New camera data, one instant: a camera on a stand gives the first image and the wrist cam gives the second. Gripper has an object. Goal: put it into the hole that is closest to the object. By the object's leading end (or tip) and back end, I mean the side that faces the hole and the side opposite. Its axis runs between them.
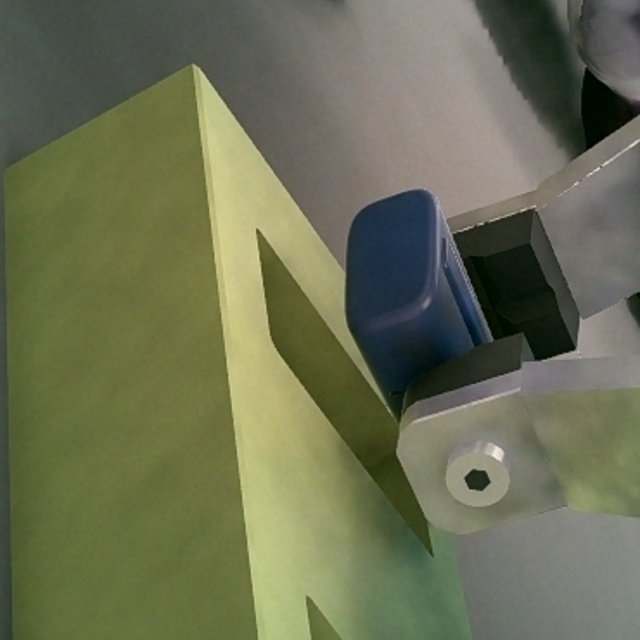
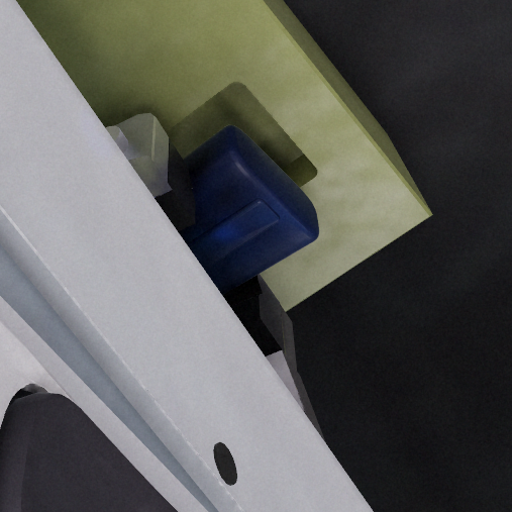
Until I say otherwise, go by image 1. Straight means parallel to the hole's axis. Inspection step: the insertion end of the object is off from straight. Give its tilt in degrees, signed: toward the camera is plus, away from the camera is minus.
-3°
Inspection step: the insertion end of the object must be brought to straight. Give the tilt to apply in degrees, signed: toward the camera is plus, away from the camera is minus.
3°
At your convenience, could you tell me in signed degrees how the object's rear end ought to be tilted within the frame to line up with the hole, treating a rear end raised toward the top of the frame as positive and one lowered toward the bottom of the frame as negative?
+13°
